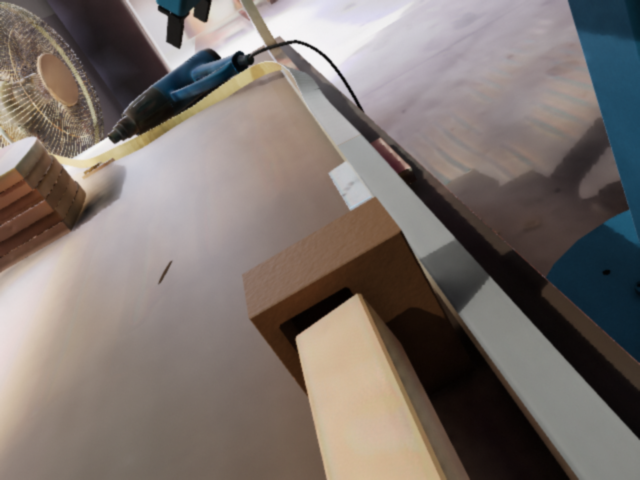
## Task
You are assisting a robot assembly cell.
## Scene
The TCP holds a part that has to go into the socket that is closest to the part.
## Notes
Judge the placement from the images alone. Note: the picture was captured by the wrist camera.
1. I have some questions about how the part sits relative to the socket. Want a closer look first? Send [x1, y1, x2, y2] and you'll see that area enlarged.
[200, 150, 530, 480]
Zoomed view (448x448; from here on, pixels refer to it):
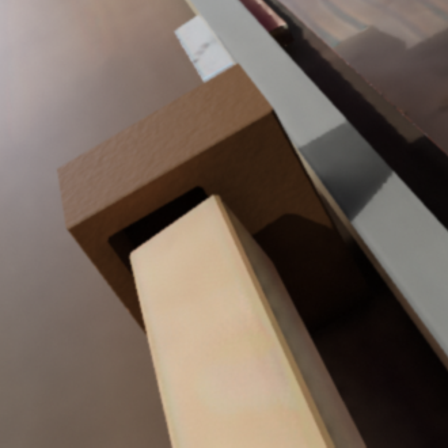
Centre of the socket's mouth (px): (178, 249)
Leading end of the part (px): (201, 258)
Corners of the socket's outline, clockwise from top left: (105, 238), (200, 184), (247, 260), (158, 311)
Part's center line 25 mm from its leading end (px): (219, 306)
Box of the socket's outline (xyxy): [105, 184, 247, 311]
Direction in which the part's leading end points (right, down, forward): [-0.16, -0.40, 0.90]
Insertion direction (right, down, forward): [-0.19, -0.41, 0.89]

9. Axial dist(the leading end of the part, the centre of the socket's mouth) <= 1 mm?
No
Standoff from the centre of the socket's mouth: 9.5 mm
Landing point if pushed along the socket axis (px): (195, 241)

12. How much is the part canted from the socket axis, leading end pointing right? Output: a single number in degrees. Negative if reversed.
1

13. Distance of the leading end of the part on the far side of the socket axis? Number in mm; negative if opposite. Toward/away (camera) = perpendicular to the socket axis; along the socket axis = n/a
-0.6

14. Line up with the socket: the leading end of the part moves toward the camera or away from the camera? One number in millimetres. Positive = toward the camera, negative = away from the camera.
-0.6

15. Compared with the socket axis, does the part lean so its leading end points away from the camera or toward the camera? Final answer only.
Away

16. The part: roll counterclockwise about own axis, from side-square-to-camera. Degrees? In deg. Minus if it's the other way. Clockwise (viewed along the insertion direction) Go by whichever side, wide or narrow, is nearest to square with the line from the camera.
17

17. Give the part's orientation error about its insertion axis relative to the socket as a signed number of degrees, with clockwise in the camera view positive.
-7°
